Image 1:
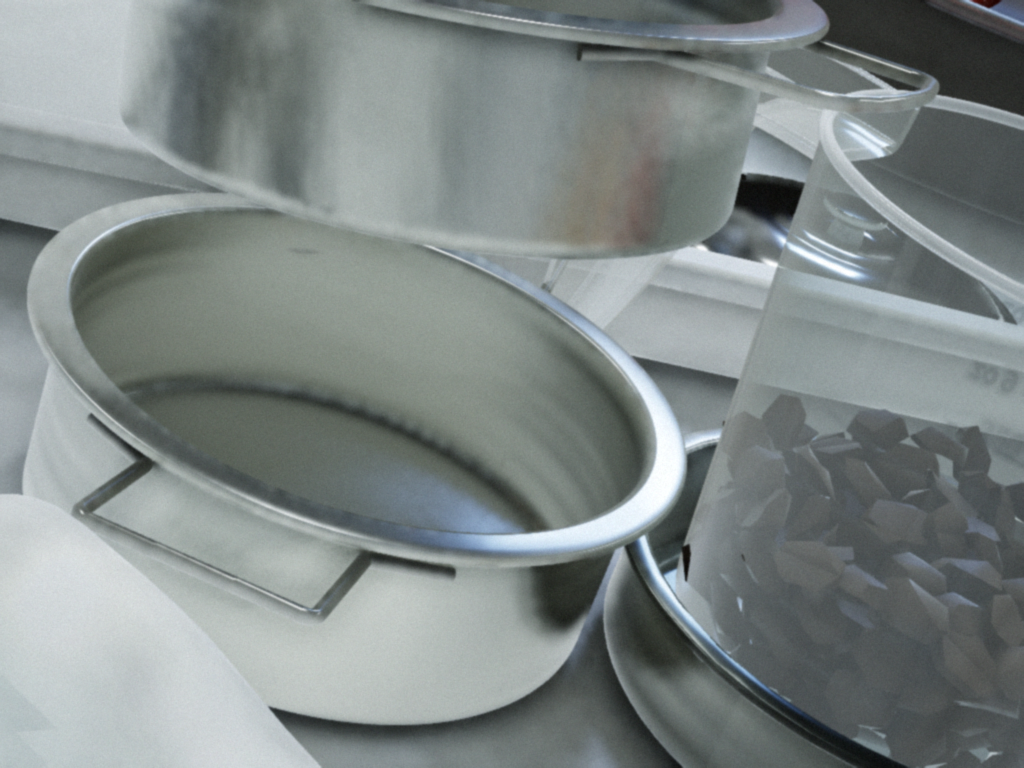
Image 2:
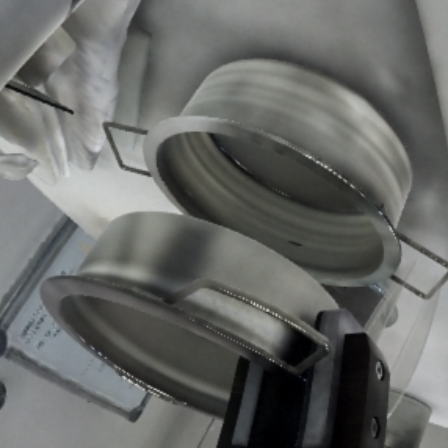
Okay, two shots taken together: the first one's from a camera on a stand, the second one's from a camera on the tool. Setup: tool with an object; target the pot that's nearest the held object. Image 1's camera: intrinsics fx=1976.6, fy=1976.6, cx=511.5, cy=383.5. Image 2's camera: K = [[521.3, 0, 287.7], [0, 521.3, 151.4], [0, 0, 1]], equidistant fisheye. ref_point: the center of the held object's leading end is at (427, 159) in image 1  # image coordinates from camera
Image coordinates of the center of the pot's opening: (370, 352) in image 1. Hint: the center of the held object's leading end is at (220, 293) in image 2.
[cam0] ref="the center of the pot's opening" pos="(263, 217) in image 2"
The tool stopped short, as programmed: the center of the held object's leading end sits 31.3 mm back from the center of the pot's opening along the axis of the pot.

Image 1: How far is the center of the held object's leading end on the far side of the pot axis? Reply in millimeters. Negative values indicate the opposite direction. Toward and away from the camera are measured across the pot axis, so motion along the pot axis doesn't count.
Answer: 0

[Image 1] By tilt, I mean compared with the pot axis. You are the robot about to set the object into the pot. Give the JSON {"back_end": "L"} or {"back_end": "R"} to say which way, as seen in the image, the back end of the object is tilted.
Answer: {"back_end": "L"}

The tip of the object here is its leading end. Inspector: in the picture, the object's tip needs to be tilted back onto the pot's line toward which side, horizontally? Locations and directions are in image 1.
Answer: Left

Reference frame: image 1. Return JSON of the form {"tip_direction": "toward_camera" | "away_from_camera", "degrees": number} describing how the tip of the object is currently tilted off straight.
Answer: {"tip_direction": "toward_camera", "degrees": 6}

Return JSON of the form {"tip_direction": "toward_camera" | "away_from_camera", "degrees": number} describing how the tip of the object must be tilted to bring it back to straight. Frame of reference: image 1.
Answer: {"tip_direction": "away_from_camera", "degrees": 6}

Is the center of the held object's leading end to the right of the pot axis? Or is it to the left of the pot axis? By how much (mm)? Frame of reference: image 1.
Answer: 1 mm left
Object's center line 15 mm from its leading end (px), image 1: (445, 53)
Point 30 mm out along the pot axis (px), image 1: (432, 169)
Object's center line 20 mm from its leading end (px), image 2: (196, 346)
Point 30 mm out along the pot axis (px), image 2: (224, 291)
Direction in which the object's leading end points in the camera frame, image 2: [0.32, -0.69, 0.65]
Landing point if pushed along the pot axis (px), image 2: (262, 215)
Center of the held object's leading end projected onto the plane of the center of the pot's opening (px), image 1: (363, 351)
